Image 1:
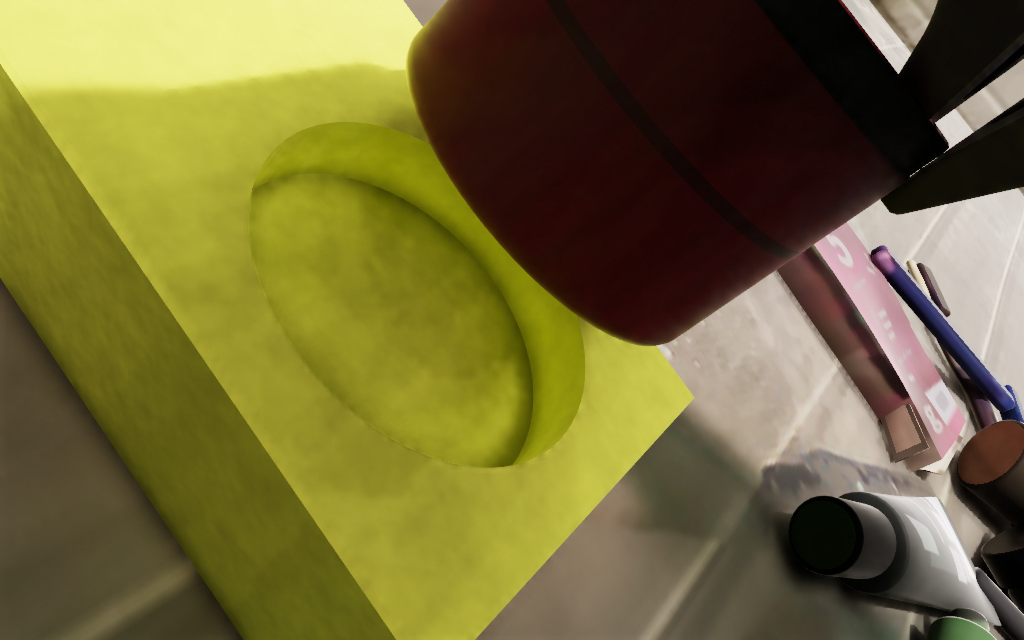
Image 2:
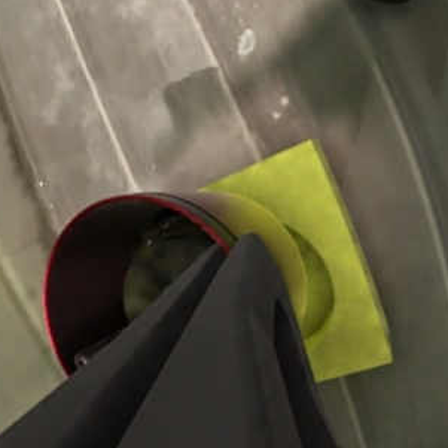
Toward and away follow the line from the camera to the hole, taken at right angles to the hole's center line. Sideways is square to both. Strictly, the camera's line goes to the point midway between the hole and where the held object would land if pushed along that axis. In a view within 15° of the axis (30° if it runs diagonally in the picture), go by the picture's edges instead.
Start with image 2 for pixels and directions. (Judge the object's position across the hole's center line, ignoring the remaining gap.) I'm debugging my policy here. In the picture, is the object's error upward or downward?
Upward
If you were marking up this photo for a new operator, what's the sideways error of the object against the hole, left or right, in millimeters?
Left, 8 mm
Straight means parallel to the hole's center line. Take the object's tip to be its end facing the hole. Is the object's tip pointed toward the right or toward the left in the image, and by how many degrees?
Toward the right, 4°
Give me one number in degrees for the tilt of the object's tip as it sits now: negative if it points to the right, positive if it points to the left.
-4°
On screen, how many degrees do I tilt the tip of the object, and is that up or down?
8°, up
